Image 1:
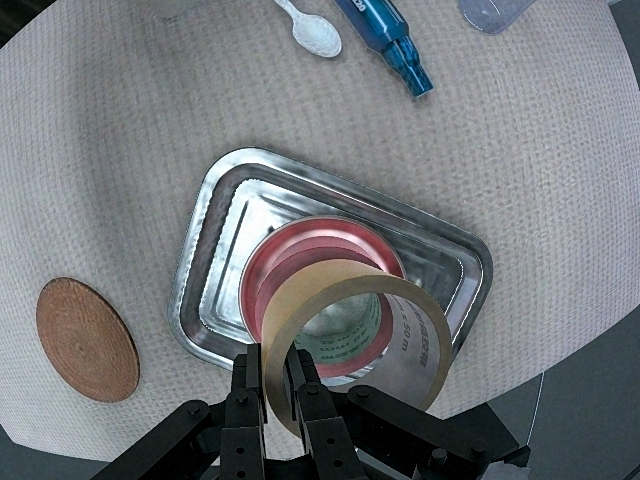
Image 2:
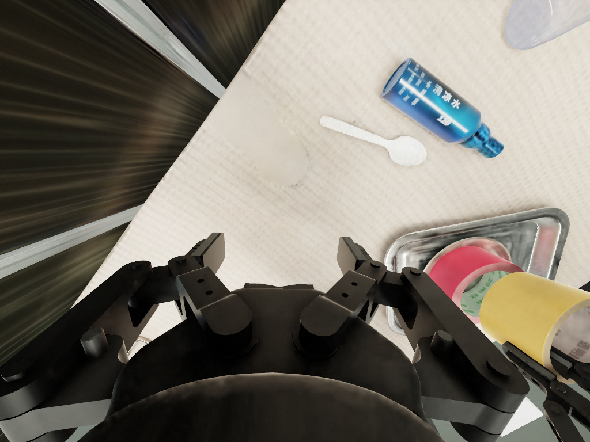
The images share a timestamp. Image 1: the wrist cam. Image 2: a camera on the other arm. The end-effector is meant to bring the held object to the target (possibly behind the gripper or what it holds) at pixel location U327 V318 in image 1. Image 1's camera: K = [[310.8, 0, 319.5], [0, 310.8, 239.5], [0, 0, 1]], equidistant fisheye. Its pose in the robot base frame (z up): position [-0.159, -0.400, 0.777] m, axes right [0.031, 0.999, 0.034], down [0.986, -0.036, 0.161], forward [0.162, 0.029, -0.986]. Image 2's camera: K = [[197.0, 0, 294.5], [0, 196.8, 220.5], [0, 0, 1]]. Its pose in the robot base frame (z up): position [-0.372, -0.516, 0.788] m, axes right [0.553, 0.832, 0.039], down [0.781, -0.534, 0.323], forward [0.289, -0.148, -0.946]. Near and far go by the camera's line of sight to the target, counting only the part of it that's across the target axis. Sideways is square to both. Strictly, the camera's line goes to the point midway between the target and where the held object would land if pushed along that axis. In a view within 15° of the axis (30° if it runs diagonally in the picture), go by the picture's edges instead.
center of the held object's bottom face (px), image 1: (336, 332)
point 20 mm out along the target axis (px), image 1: (329, 331)
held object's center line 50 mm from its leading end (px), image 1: (362, 367)
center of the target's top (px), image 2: (489, 295)
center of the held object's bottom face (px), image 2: (512, 307)
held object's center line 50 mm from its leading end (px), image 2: (574, 337)
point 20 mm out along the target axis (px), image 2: (504, 306)
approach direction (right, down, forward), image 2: [-0.04, -0.32, 0.95]
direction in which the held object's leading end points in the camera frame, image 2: [-0.12, -0.15, 0.98]
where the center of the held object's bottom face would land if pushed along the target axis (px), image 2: (491, 292)
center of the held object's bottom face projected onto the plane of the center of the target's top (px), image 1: (333, 316)
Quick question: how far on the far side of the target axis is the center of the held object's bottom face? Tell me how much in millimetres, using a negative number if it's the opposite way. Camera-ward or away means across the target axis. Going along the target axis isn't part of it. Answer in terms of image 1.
-1.0
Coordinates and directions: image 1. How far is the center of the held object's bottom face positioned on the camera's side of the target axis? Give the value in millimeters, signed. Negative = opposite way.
1.0
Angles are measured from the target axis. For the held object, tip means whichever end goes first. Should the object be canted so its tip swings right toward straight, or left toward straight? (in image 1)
Right
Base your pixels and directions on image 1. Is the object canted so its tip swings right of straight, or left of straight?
Left
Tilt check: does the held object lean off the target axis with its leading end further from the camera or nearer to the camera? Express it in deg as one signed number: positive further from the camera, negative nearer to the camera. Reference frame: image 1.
4
